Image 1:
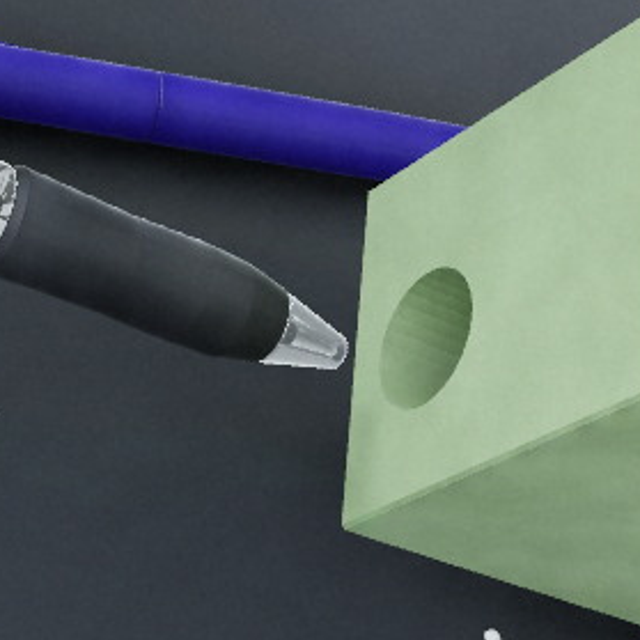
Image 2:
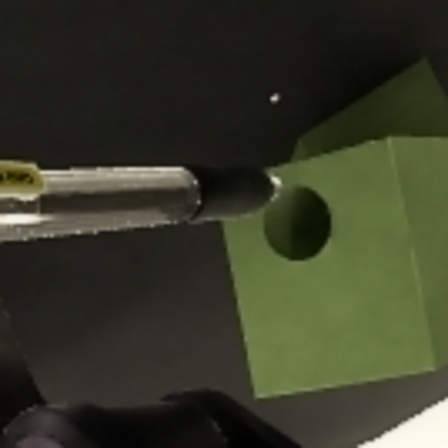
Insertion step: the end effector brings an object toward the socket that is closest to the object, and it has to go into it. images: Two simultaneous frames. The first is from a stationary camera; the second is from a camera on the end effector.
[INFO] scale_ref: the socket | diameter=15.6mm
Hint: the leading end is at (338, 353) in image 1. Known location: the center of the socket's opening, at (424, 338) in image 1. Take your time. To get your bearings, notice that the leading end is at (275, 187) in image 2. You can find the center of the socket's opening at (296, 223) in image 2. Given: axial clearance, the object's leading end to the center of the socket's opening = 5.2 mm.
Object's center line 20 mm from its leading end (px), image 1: (175, 287)
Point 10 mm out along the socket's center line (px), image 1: (346, 306)
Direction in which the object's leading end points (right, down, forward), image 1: [0.77, 0.33, 0.55]
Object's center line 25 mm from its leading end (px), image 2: (217, 191)
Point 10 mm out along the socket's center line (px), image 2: (275, 225)
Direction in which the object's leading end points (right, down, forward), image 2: [0.58, 0.06, 0.82]
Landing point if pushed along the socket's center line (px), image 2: (285, 186)
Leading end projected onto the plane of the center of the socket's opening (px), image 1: (378, 368)
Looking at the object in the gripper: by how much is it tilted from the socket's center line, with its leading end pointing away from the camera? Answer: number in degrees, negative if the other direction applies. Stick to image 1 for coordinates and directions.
0.1
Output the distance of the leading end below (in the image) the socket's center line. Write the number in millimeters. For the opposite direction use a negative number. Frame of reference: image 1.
4.8
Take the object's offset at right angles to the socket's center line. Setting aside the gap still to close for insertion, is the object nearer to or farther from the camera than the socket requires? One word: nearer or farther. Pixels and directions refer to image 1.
farther
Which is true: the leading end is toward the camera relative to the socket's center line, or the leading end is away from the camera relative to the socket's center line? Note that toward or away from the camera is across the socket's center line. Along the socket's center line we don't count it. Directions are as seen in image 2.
Away
